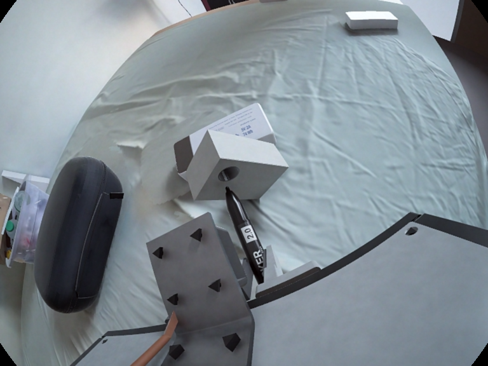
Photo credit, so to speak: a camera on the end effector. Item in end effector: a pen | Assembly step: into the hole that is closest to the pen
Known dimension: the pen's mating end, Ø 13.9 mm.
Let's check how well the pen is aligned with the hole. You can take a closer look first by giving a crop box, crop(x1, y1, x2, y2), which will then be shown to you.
crop(190, 150, 290, 250)
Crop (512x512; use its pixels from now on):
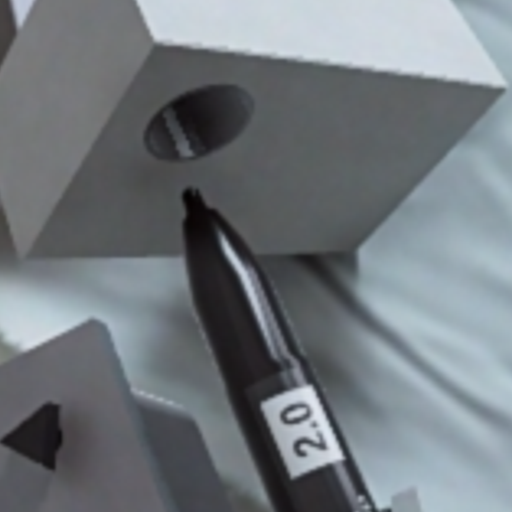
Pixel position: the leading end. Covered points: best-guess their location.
[187, 186]
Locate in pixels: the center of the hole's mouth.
[199, 124]
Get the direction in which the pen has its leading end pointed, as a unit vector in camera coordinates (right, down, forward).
[-0.38, -0.81, 0.45]
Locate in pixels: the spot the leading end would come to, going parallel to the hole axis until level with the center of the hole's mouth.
[181, 173]
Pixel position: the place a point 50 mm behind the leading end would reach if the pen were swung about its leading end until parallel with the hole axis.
[299, 441]
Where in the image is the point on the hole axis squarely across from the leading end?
[205, 138]
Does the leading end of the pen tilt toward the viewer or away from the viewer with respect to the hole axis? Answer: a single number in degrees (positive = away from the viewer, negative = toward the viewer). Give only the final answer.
-3.4
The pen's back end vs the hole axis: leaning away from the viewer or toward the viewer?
Away
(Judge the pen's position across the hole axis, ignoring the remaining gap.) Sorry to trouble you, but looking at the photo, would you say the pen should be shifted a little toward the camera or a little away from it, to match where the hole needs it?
toward
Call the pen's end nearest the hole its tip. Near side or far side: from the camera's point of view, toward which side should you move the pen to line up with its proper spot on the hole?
Near side
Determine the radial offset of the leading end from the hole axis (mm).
13 mm
